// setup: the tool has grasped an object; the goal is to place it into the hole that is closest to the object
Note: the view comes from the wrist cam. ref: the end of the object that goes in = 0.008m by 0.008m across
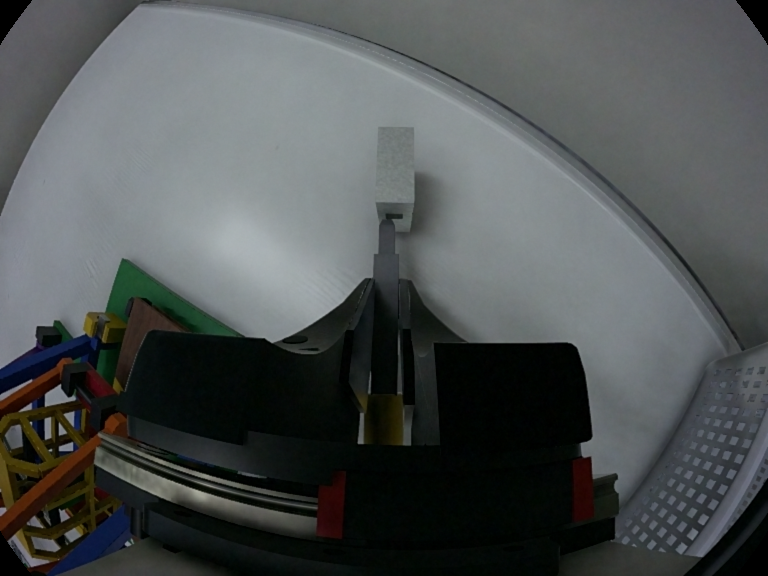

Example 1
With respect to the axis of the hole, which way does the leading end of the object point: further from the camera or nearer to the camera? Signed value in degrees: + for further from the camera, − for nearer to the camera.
9
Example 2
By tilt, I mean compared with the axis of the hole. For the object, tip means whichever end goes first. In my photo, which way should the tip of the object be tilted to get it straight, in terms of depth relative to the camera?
Toward the camera
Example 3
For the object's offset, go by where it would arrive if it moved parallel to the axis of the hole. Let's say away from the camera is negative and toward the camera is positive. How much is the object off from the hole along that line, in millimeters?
-3 mm
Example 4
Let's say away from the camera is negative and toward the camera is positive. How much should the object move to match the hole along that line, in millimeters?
+3 mm
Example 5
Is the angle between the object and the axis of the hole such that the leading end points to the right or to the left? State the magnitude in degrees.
left, 1 deg
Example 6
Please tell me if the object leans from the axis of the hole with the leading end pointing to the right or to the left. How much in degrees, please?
left, 1 deg
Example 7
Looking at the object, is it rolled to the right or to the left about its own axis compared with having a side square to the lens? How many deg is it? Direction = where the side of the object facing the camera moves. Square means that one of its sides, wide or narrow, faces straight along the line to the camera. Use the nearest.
Hard to tell from this view: probably between 14 deg left and 16 deg right. A closer look or another angle would help.
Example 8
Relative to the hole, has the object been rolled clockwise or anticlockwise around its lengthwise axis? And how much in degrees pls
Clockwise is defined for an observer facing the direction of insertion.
Unclear from this view: somewhere between 22 deg clockwise and 9 deg anticlockwise. A closer look or another angle would help.
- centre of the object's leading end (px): (387,221)
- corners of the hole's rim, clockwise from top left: (385,213), (403,213), (402,219), (385,218)
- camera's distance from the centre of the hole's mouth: 16.0 cm
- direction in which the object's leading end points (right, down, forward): [0.02, -0.97, 0.24]
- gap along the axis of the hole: 0.2 cm
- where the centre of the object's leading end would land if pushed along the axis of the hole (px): (387,218)
